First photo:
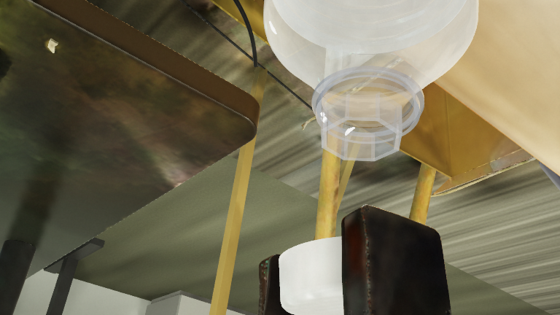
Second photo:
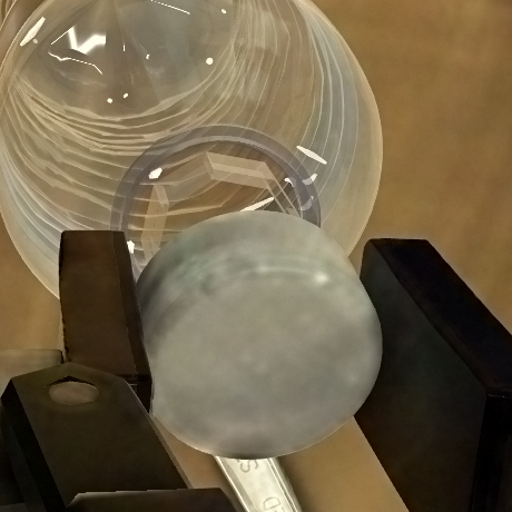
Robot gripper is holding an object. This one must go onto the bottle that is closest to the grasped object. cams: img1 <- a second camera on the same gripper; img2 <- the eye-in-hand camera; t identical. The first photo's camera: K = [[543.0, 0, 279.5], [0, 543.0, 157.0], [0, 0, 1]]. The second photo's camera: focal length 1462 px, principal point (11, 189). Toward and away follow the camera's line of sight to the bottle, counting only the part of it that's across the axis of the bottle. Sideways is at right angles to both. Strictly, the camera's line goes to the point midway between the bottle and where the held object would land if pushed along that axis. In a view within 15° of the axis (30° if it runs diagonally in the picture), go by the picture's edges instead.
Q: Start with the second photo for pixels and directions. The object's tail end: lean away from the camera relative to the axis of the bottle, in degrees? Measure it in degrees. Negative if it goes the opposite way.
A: +11

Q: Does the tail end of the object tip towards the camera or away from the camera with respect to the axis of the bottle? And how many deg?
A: 11° away

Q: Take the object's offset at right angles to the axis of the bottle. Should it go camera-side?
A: No.

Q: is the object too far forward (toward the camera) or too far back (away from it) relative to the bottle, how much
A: too far forward, 4.7 mm

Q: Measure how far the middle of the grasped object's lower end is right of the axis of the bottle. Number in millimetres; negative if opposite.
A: -0.8
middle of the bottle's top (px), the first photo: (360, 140)
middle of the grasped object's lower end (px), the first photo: (336, 255)
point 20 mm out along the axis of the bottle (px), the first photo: (359, 210)
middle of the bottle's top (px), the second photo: (225, 245)
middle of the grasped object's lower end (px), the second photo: (243, 312)
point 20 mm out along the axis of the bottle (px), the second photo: (248, 304)
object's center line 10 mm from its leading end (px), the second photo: (259, 365)
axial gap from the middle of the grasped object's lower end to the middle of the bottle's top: 31.8 mm
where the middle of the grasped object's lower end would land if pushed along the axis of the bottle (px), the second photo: (208, 217)
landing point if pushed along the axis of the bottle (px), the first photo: (342, 139)

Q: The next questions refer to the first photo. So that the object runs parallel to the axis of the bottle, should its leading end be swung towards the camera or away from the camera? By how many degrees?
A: 5° away

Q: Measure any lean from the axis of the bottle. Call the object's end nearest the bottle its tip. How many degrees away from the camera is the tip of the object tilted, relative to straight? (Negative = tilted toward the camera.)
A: -5°
